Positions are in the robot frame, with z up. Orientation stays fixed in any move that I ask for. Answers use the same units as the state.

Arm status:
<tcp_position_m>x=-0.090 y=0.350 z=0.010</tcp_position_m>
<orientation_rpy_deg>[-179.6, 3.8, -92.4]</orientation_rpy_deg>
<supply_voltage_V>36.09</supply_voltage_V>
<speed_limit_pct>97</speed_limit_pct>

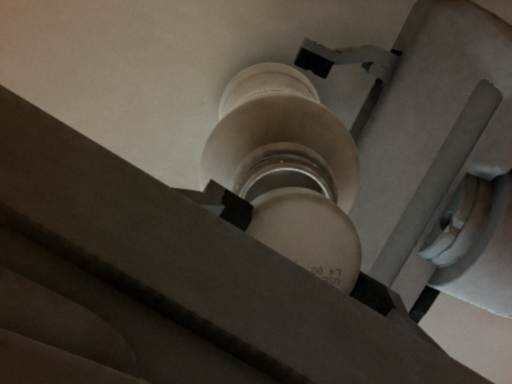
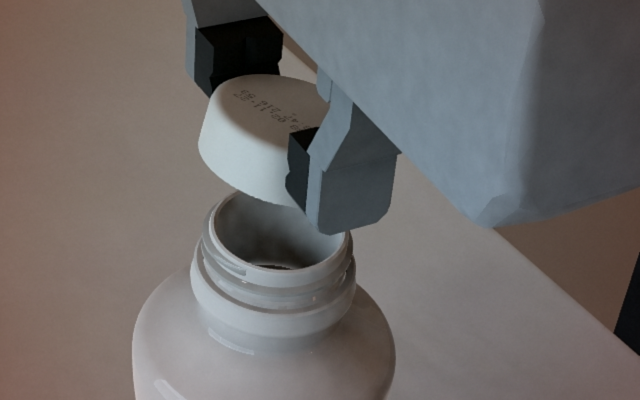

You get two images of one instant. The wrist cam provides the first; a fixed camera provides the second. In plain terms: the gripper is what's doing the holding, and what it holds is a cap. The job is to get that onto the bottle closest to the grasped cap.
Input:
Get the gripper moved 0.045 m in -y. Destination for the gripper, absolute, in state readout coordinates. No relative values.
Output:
x=-0.090 y=0.305 z=0.010
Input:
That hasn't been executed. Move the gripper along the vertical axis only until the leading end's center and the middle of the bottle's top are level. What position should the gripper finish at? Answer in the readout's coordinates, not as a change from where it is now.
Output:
x=-0.090 y=0.350 z=-0.012
